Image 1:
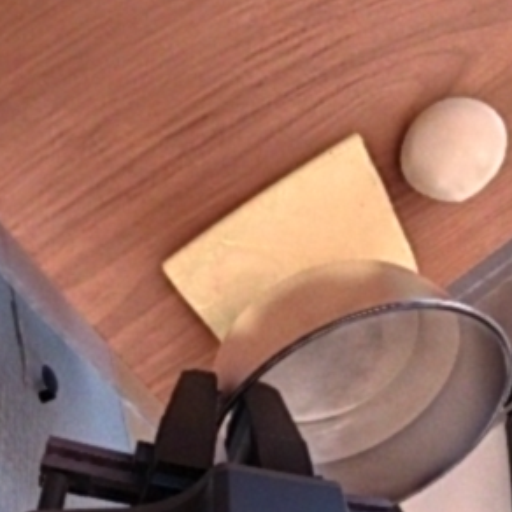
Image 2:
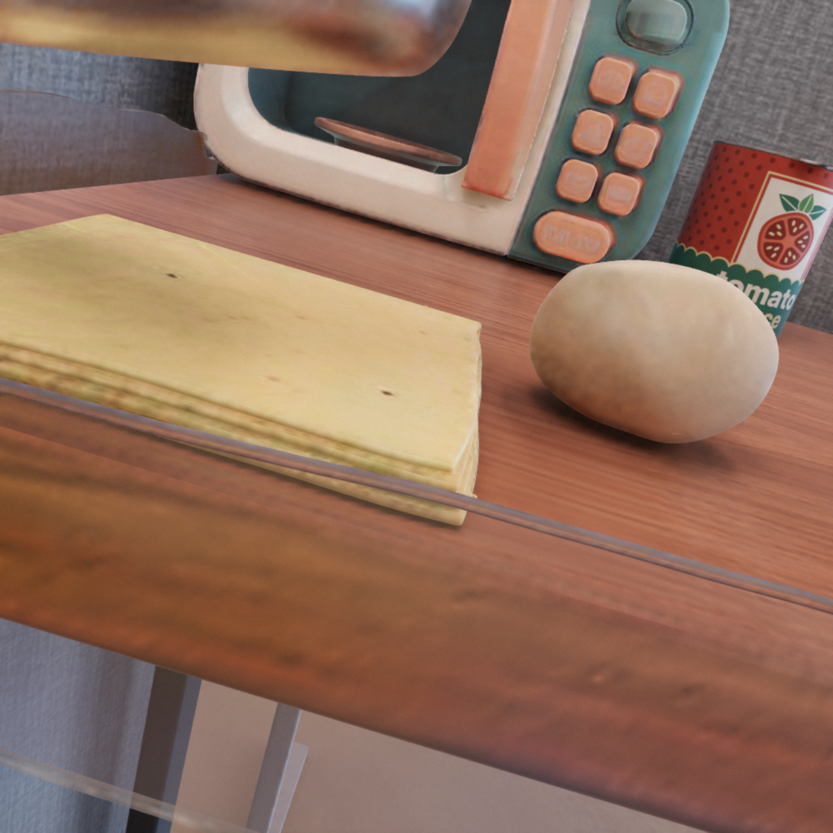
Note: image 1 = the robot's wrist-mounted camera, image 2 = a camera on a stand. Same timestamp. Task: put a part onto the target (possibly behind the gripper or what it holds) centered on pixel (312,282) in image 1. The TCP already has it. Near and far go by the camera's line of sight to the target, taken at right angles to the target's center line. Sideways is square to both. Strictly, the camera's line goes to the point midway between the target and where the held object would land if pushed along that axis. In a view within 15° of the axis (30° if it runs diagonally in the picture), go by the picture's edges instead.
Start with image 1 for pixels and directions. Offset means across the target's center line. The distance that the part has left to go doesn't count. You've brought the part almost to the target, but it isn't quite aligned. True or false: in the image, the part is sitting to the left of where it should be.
True

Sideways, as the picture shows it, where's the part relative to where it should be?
Too far left

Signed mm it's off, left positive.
16.1 mm

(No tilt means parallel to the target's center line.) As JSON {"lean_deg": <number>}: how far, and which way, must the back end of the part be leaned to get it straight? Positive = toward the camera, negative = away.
{"lean_deg": 3}

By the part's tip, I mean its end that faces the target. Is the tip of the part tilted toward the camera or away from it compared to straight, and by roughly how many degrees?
Toward the camera, 3°

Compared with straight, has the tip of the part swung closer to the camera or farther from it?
closer

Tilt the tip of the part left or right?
Left

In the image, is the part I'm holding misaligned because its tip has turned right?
Yes

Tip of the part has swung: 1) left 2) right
2
